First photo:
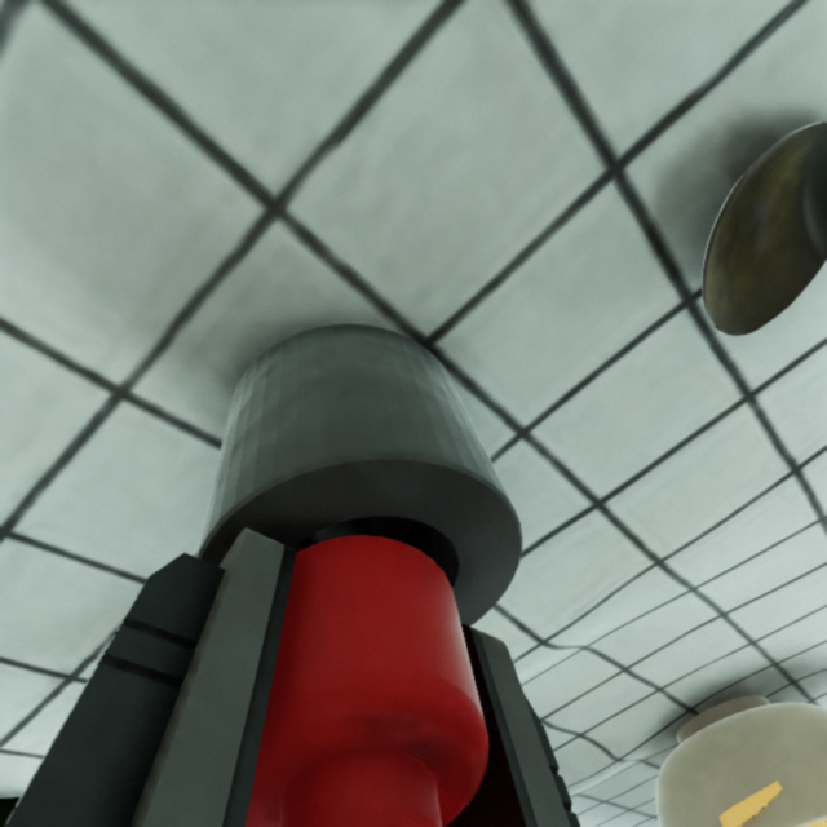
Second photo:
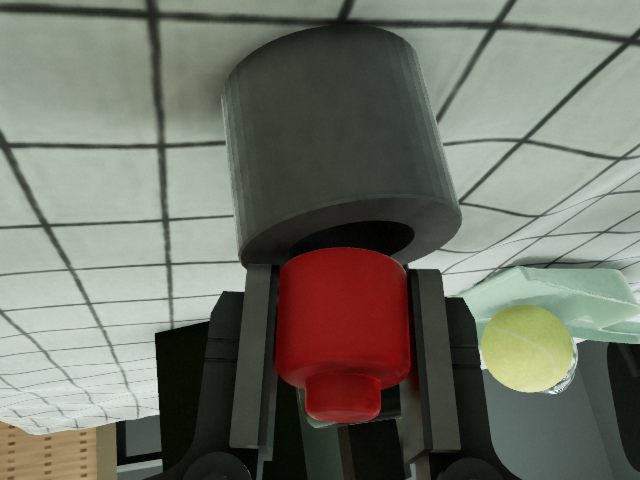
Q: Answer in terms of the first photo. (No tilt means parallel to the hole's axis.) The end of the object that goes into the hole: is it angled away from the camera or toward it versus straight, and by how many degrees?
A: Away from the camera, 13°
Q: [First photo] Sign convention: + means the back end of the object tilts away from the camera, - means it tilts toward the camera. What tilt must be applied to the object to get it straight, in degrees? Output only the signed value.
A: +13
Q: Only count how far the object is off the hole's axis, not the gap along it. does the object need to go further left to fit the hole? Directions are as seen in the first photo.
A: no
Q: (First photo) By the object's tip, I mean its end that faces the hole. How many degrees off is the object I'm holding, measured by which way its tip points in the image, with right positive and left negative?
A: 3°
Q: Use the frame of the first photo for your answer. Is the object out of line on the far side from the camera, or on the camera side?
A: On the camera side, 2.2 mm.
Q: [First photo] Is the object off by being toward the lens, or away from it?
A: Toward the lens, 2.2 mm.
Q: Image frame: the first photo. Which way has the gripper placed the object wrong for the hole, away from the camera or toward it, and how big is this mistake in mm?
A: Toward the camera, 2.2 mm.
